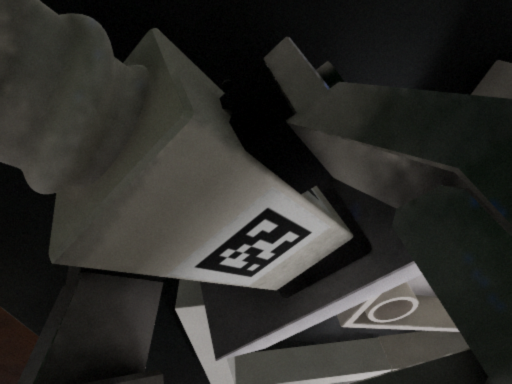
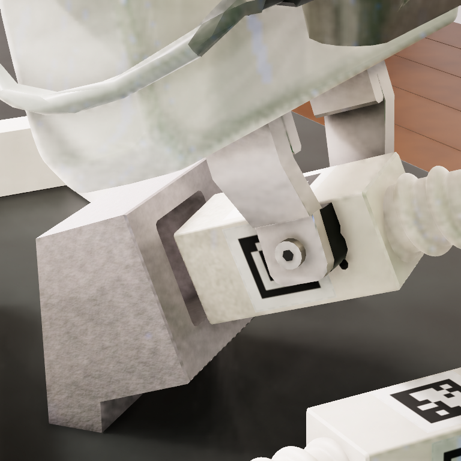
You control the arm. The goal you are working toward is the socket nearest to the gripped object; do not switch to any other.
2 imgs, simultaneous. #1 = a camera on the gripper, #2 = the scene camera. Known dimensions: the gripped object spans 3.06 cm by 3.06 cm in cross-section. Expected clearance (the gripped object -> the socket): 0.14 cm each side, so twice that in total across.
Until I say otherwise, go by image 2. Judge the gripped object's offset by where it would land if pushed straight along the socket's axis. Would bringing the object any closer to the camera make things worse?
No
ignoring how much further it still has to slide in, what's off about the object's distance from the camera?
it's too far
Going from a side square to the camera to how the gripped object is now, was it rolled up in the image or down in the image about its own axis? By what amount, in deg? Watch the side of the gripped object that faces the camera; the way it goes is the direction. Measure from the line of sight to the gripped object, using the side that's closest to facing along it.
20° down
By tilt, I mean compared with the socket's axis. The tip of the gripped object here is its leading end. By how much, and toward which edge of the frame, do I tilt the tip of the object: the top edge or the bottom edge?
2° toward the bottom edge
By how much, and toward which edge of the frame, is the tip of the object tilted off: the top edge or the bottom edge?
2° toward the top edge
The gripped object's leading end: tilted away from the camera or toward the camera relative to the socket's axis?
away
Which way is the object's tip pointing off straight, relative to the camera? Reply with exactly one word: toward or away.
away
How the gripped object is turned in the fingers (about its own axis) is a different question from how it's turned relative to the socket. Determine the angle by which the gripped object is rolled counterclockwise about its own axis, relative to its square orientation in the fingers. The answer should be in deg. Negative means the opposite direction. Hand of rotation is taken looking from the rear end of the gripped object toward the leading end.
8
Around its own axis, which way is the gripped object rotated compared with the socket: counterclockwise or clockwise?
counterclockwise
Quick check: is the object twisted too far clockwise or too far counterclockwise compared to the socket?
counterclockwise
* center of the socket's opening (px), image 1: (302, 230)
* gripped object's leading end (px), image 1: (291, 226)
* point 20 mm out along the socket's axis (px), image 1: (269, 217)
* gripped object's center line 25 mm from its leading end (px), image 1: (247, 203)
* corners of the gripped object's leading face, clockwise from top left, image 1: (243, 219), (304, 169), (355, 237), (276, 291)
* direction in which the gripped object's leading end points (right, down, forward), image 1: [0.57, 0.34, 0.75]
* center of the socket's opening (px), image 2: (197, 256)
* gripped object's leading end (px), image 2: (211, 258)
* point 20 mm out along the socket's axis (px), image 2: (255, 242)
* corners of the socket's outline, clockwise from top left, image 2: (154, 222), (201, 188), (237, 288), (194, 328)
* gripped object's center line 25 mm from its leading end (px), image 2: (283, 243)
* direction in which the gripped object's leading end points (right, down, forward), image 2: [-0.84, 0.19, 0.51]
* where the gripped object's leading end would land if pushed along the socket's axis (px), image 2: (202, 260)
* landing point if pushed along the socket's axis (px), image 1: (295, 228)
